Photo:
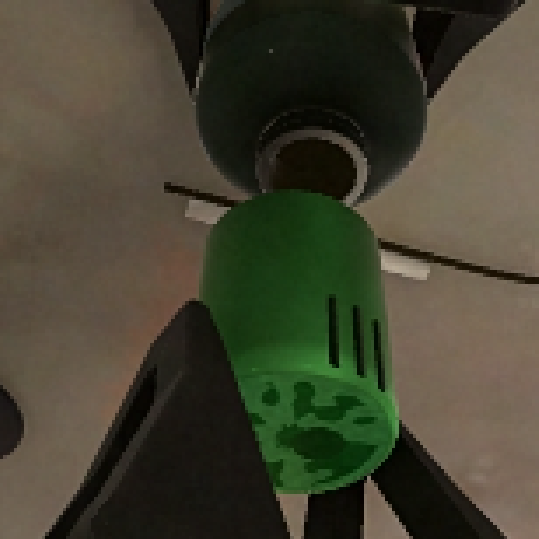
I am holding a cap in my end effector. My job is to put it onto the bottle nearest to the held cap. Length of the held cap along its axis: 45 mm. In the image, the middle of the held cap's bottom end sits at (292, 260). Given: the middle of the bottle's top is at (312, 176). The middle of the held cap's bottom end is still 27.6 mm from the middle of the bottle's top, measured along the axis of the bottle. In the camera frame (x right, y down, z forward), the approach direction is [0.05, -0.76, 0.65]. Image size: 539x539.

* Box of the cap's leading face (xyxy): [203, 188, 380, 323]
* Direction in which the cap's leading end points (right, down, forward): [0.05, -0.76, 0.65]
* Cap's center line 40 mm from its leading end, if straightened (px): (288, 414)
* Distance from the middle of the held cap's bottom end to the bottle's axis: 4.8 mm
